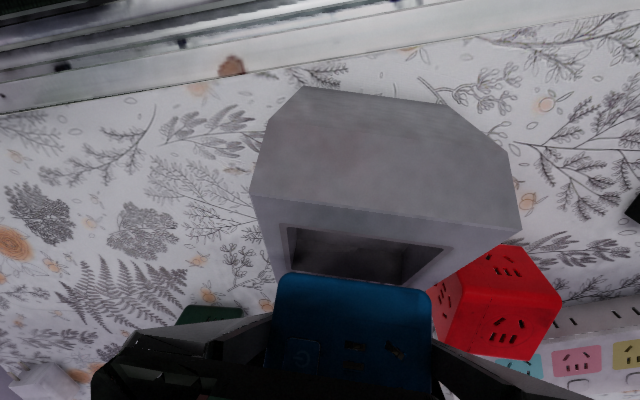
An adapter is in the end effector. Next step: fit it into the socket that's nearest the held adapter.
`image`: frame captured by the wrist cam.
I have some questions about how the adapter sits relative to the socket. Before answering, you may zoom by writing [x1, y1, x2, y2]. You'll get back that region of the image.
[250, 80, 570, 400]
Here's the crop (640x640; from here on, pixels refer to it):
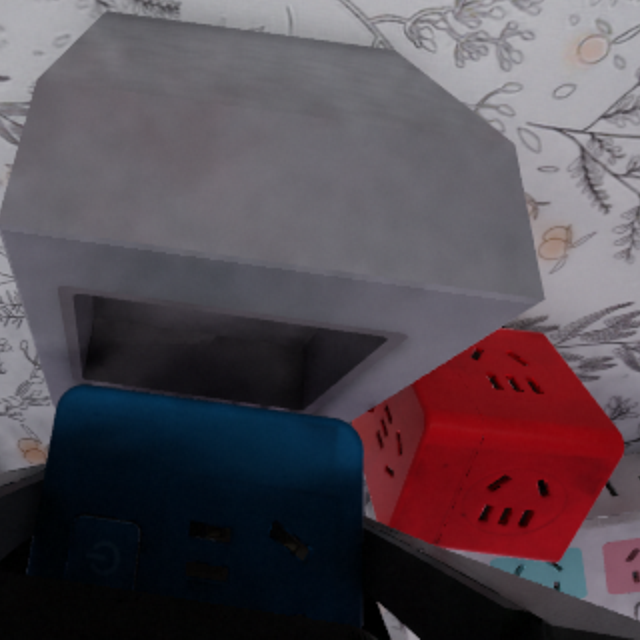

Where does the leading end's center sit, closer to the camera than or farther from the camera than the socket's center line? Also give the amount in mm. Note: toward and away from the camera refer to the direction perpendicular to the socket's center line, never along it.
1.3 mm farther

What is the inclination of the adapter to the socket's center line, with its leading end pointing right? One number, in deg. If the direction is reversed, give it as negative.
1

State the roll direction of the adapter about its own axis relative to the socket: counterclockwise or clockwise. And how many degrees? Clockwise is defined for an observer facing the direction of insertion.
3° counterclockwise

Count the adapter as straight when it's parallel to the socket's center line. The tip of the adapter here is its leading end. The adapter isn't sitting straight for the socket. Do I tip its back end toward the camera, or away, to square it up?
Toward

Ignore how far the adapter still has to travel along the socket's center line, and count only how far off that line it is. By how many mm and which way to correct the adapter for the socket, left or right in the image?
0.7 mm right

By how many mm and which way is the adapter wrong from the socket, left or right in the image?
0.7 mm left

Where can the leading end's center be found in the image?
(200, 414)

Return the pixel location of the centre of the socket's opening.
(208, 362)

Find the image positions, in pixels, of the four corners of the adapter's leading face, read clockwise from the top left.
(68, 380), (357, 419), (294, 438), (95, 410)

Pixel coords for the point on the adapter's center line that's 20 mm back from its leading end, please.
(191, 505)

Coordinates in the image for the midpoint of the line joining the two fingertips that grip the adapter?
(189, 518)

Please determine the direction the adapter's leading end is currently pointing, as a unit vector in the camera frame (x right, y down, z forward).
[0.14, -0.93, 0.35]

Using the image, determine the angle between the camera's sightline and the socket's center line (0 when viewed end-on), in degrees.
72

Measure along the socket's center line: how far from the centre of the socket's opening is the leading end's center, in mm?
12.5 mm

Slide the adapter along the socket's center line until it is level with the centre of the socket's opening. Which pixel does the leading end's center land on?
(204, 363)
